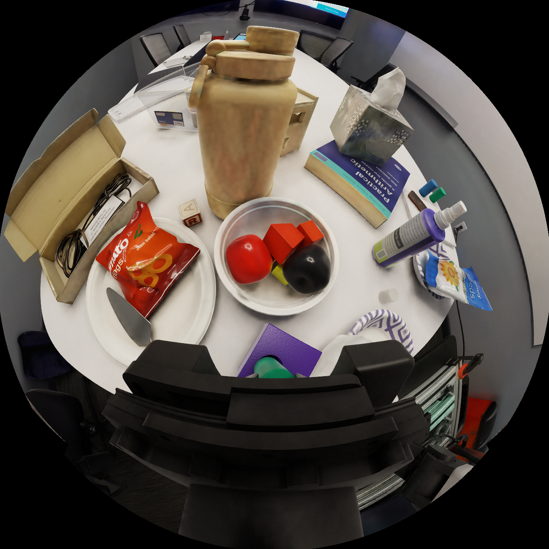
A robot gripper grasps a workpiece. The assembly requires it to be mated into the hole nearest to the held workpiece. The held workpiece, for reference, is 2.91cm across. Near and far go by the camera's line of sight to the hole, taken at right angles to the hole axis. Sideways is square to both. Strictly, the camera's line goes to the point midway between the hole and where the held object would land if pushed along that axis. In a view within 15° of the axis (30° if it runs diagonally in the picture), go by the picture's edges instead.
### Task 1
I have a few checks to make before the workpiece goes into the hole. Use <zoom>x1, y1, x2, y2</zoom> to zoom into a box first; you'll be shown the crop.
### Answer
<zoom>240, 320, 340, 420</zoom>
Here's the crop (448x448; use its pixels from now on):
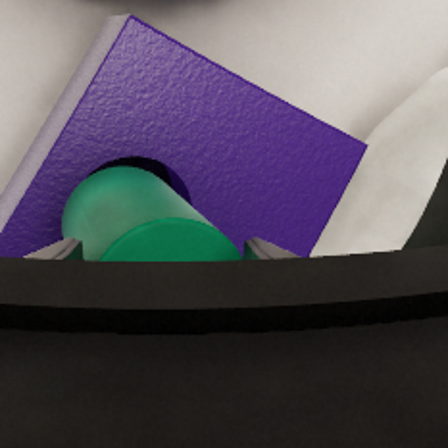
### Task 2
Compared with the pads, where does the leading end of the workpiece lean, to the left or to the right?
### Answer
Left
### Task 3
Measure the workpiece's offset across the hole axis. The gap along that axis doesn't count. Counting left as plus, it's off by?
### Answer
3.4 mm
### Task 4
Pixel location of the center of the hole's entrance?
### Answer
(132, 214)
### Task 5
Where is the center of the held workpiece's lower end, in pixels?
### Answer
(121, 222)
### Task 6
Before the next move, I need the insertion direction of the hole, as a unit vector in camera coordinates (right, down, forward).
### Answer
[-0.17, 0.27, 0.95]
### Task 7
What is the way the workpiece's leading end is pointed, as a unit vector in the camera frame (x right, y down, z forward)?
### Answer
[-0.18, 0.26, 0.95]
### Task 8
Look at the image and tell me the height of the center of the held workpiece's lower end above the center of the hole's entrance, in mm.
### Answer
1.2
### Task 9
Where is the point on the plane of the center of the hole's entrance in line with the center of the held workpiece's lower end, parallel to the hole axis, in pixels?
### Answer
(120, 221)
